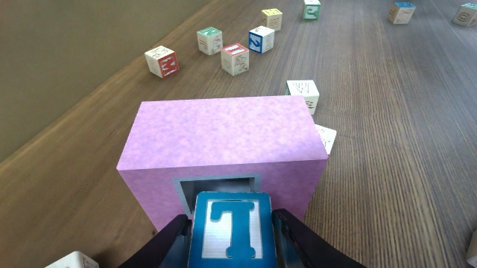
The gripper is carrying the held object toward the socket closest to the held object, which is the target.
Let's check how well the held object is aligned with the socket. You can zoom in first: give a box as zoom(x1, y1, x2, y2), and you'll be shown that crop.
zoom(110, 88, 290, 268)
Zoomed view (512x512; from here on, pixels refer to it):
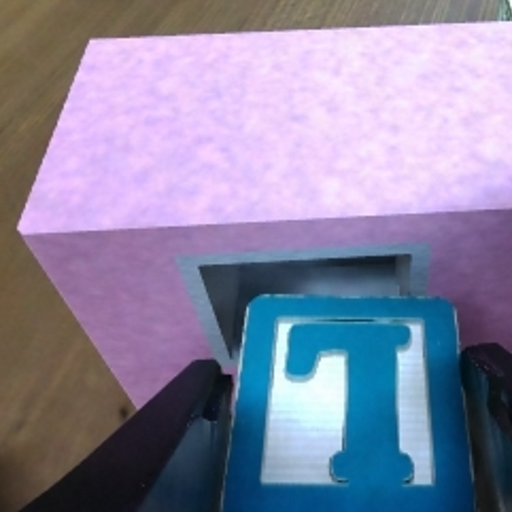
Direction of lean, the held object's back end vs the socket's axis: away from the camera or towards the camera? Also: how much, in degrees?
0.5 degrees away
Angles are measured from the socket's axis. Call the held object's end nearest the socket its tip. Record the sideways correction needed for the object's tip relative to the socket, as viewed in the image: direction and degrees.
Left, 3.0°
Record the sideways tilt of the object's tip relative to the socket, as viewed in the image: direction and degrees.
Right, 3.0°
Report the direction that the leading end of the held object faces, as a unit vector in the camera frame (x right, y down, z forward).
[0.00, -0.72, 0.69]
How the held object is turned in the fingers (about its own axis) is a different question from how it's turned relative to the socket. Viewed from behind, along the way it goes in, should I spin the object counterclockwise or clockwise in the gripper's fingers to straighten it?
counterclockwise
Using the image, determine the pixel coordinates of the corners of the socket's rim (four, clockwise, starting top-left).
(197, 265), (411, 253), (405, 349), (230, 359)
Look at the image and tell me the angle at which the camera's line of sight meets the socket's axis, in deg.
61.0
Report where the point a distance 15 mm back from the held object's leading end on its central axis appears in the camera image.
(349, 436)
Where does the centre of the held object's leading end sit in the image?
(350, 340)
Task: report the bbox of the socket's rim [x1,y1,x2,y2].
[197, 253, 411, 359]
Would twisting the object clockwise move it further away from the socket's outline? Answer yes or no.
Yes
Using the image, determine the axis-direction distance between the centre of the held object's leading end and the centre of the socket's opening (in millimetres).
3.6
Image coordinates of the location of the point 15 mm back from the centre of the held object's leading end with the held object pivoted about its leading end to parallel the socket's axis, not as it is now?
(354, 435)
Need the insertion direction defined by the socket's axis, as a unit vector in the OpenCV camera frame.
[-0.06, -0.71, 0.70]
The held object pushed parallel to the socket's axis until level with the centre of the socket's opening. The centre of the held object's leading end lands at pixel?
(349, 320)
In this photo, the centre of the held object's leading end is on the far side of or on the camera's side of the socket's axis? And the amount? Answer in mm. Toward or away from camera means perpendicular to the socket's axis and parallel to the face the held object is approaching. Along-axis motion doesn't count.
3.4 mm to the far side
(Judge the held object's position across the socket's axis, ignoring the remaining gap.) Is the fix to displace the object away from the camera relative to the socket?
No
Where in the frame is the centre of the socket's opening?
(312, 311)
